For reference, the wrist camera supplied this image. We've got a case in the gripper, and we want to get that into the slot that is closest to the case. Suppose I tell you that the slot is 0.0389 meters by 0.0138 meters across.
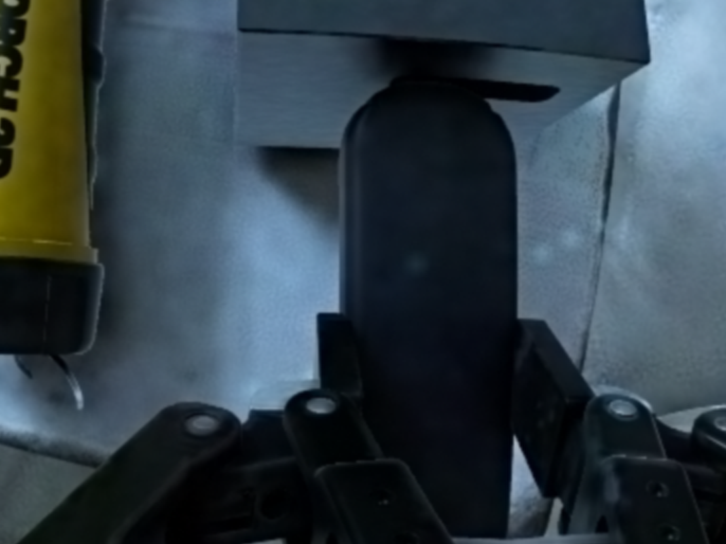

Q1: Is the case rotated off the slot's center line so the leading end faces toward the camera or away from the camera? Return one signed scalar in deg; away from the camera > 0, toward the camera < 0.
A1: -3
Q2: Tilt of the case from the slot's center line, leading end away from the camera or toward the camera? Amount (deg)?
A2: toward, 3 degrees
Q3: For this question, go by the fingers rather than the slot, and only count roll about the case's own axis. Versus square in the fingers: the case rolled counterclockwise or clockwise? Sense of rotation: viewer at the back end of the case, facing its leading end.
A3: clockwise
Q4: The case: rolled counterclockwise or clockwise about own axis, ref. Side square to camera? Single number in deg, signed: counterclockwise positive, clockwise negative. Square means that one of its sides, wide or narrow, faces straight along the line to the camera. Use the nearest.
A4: -17
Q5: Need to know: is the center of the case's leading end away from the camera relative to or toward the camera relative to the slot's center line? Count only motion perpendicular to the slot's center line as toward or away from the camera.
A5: toward
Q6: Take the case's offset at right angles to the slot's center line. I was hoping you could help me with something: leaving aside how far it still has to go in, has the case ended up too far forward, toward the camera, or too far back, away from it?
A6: forward
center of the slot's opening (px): (474, 88)
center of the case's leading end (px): (426, 85)
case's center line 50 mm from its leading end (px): (428, 317)
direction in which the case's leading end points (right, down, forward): [0.00, -1.00, -0.02]
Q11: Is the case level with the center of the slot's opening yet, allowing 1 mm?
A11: yes
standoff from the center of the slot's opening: 1 mm
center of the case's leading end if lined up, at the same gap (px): (474, 91)
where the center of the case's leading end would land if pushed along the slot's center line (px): (426, 82)
